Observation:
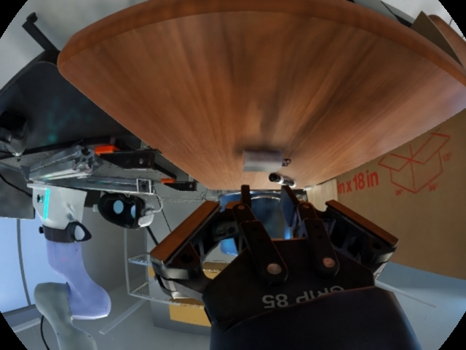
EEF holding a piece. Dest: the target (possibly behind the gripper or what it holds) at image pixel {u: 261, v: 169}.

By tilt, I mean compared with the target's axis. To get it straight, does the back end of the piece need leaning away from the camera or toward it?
Away from the camera
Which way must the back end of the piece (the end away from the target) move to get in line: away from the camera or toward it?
Away from the camera
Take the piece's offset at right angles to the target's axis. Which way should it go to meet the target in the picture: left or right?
Right
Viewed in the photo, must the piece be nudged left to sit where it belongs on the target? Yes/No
No
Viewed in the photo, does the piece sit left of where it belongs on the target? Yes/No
Yes
